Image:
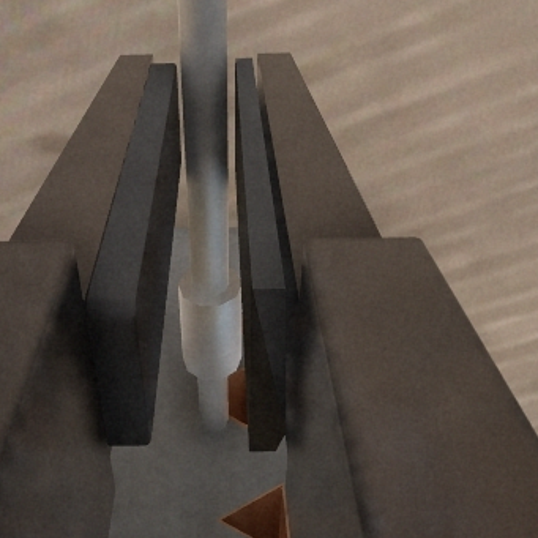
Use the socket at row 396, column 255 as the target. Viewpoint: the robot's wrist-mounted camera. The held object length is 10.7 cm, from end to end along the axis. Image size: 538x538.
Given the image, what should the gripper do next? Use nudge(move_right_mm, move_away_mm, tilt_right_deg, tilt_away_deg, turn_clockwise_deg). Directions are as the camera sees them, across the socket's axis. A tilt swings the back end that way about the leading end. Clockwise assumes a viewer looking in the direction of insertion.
nudge(7.1, 6.6, 0, 6, 0)
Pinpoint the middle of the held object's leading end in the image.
(213, 419)
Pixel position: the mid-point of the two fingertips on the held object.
(206, 112)
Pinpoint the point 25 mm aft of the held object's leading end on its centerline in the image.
(211, 310)
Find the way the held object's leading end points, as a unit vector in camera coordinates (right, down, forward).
[0.01, 0.87, 0.50]
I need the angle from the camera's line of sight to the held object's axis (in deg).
36
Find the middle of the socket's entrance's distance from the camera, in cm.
11.4 cm
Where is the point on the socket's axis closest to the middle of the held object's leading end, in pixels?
(255, 390)
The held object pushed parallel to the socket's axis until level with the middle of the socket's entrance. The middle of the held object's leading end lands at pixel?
(213, 425)
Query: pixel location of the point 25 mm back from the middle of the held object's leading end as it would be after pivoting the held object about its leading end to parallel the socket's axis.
(212, 298)
